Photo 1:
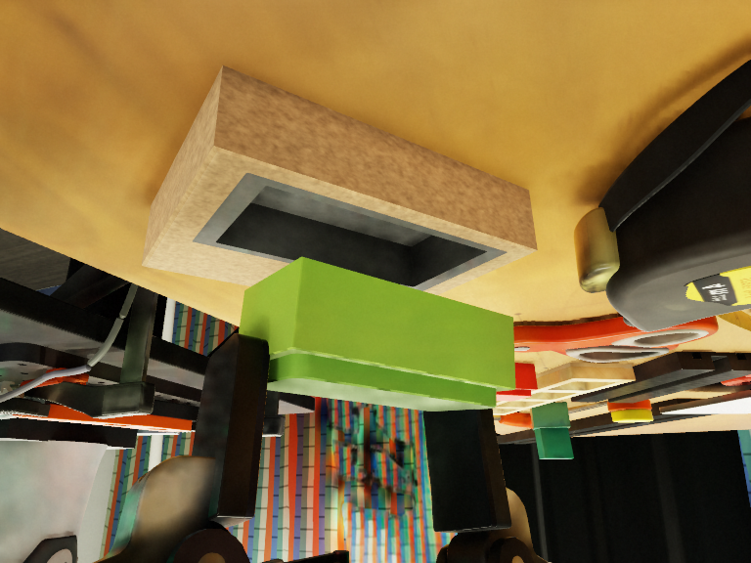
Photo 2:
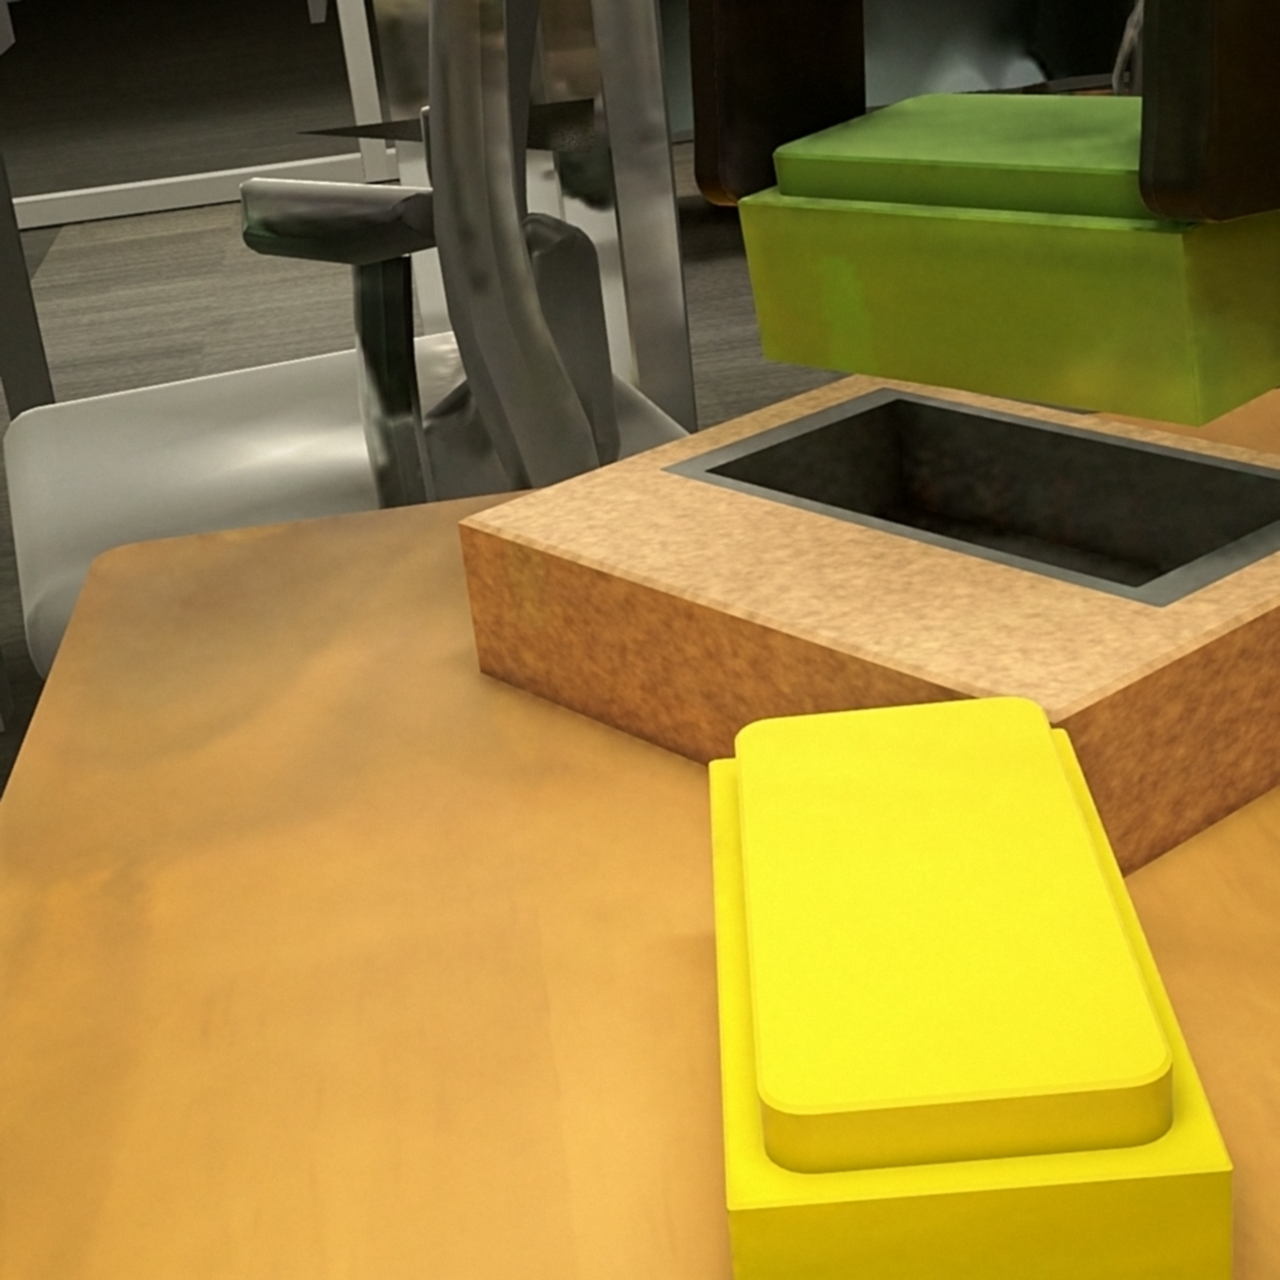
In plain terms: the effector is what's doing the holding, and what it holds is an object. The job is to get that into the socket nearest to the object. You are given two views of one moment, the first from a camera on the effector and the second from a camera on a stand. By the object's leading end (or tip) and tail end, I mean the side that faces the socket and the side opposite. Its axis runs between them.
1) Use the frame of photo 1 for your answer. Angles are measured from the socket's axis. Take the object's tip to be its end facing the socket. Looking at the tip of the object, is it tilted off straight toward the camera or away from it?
Toward
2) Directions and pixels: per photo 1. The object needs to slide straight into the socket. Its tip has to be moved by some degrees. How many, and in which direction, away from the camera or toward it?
2 degrees, away from the camera.
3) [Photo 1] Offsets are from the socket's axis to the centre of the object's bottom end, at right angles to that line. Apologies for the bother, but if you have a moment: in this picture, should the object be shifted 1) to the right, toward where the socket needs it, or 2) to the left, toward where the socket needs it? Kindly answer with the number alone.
2
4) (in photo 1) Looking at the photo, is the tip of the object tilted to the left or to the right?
To the right.
